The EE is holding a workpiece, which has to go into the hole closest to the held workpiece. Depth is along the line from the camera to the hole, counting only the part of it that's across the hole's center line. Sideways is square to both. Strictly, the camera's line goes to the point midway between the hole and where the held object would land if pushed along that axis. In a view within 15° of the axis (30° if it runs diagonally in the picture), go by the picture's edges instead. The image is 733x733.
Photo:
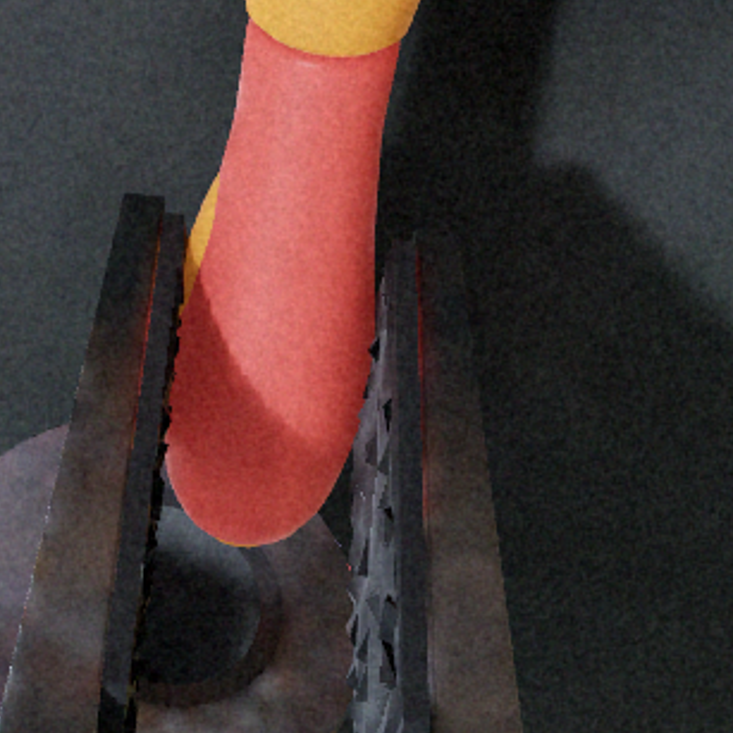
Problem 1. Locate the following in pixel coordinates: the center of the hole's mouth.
(160, 589)
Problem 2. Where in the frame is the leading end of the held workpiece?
(238, 528)
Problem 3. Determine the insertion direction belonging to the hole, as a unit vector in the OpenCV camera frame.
[-0.26, 0.65, 0.71]
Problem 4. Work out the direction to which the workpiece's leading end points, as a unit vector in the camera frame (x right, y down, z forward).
[-0.08, 0.78, 0.62]
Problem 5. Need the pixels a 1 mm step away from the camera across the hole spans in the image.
7.2
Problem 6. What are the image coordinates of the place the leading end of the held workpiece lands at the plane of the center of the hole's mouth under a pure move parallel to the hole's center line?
(209, 582)
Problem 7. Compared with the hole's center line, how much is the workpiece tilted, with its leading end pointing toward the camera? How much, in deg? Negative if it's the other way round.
4
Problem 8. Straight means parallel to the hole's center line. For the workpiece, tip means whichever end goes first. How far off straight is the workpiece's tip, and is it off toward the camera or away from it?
4°, toward the camera
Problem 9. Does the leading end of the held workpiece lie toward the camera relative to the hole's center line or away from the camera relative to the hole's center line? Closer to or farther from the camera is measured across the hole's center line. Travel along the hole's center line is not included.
Away
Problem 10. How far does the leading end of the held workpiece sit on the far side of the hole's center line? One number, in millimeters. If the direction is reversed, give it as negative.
4.2
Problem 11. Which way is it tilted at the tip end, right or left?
right
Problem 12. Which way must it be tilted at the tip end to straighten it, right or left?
left
